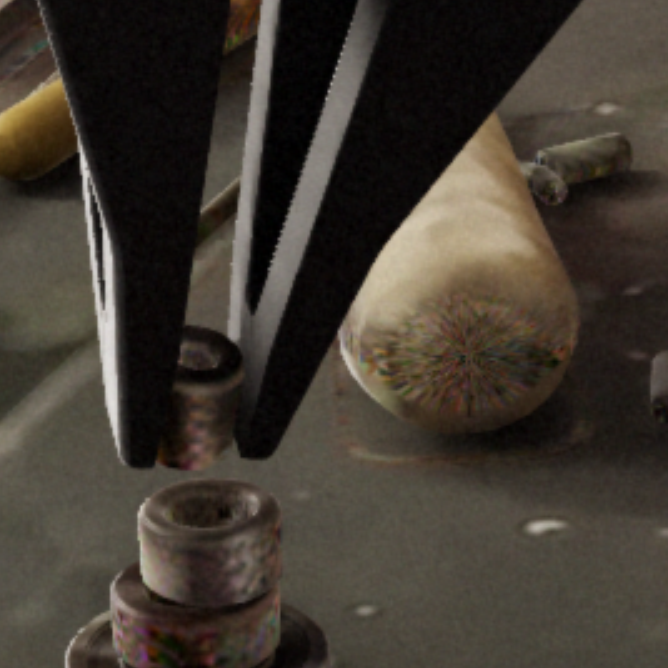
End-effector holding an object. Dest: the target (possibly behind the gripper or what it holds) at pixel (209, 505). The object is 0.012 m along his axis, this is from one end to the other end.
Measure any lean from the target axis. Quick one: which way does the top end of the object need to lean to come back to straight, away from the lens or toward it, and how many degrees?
Away from the lens, 14°

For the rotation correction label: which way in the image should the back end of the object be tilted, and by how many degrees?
Left, 10°

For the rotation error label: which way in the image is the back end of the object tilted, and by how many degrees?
Right, 10°

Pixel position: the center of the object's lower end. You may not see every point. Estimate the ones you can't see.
(181, 442)

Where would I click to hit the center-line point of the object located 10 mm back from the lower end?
(193, 370)

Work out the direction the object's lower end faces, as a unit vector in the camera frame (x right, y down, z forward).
[-0.14, 0.75, 0.65]

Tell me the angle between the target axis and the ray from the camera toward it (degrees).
64°

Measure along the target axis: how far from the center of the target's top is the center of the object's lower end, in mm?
8 mm

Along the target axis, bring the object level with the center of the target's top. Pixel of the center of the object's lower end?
(184, 506)

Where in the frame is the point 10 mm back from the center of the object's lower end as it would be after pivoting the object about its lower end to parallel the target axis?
(176, 358)

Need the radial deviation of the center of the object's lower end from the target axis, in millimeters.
3 mm
